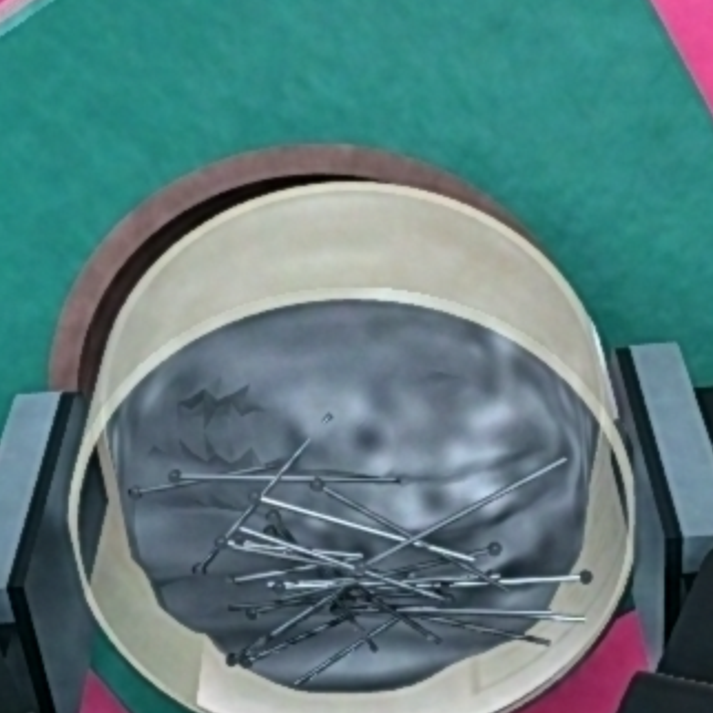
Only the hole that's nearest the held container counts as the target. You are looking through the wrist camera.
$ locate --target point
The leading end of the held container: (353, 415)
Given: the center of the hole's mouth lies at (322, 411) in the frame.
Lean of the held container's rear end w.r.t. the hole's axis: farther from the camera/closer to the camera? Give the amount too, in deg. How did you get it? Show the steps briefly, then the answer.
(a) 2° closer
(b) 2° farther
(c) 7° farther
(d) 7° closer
If it were straight, the held container would be seen about 25° from end-on
It's seen about 32° from end-on
Its rear end leans 32 - 25 = 7° farther from the camera, so its leading end points closer to the camera
Answer: c
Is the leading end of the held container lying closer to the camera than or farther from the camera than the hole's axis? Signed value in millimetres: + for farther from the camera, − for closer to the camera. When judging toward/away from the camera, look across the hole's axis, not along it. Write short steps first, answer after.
Leading end at (353, 415), hole at (322, 411)
Gap along the axis ≈ 12.1 mm
Pushed straight in, it lands at (353, 372)
Its miss has a component of 39.8 px closer to the camera
Scale that way ≈ 7.46 px/mm
Offset = 39.8 / 7.46 = 5.3 mm
Answer: -5.3
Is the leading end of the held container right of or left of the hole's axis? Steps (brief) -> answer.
Leading end at (353, 415), hole at (322, 411)
Gap along the axis ≈ 12.1 mm
Pushed straight in, it lands at (353, 372)
Its miss has a component of 30.3 px right
Scale that way ≈ 8.2 px/mm
Offset = 30.3 / 8.2 = 3.7 mm
Answer: Right
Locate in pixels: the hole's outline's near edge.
(326, 173)
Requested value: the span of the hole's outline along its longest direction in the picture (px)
490
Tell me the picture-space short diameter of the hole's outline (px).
442
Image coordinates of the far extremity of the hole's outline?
(318, 619)
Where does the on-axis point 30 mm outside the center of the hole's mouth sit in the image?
(317, 531)
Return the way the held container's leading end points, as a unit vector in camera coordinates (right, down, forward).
[0.00, -0.56, 0.83]
